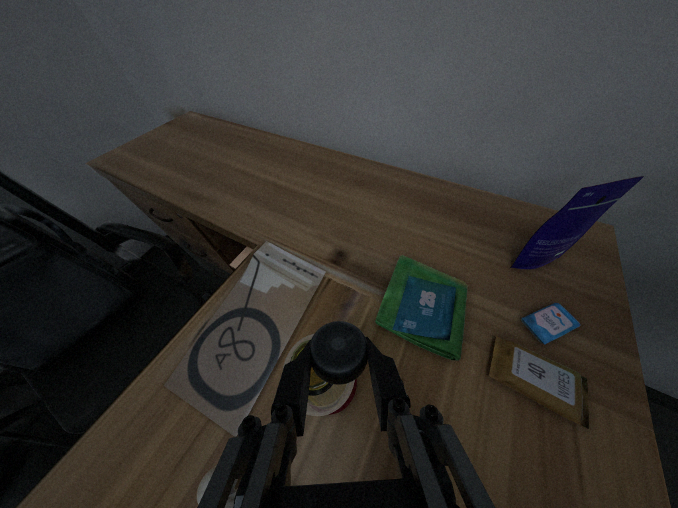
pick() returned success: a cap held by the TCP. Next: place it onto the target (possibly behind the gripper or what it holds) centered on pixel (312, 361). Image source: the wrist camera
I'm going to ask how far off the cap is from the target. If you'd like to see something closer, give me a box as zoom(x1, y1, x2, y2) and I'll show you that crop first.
zoom(250, 290, 410, 450)
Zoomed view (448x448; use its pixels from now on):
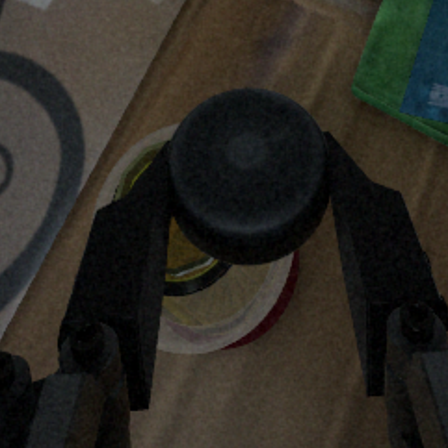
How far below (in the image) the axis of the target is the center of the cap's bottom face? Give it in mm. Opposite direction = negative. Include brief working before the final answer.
Leading end at [249, 179], target at [174, 202]
Gap along the axis ≈ 23.1 mm
Pushed straight on, it lands at [251, 193]
Its miss has a component of 8.2 px toward the top of the picture
Scale that way ≈ 3.87 px/mm
Offset = 8.2 / 3.87 = 2.1 mm
Answer: -2.1
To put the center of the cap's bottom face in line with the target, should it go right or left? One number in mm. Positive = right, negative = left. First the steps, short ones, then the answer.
Leading end at [249, 179], target at [174, 202]
Gap along the axis ≈ 23.1 mm
Pushed straight on, it lands at [251, 193]
Its miss has a component of 76.0 px right
Scale that way ≈ 3.5 px/mm
Offset = 76.0 / 3.5 = 21.7 mm
Answer: -21.7
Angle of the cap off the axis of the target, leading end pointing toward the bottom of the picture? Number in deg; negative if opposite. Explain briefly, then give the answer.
Leading end at [249, 179]
10 mm back along its center line: [247, 158]
If it were straight, that would be at [248, 172]
The difference has a component of 14.7 px toward the top of the picture
At about 4.43 px/mm, that's 14.7 / 4.43 = 3.3 mm
Its rear end leans asin(3.3 / 10) = 19° that way, so its leading end points toward the bottom of the picture
Answer: +19
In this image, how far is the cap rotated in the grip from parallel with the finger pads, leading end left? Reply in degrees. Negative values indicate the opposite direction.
0
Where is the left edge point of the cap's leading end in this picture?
[169, 180]
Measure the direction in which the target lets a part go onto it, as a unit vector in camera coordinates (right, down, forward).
[0.02, 0.56, 0.83]
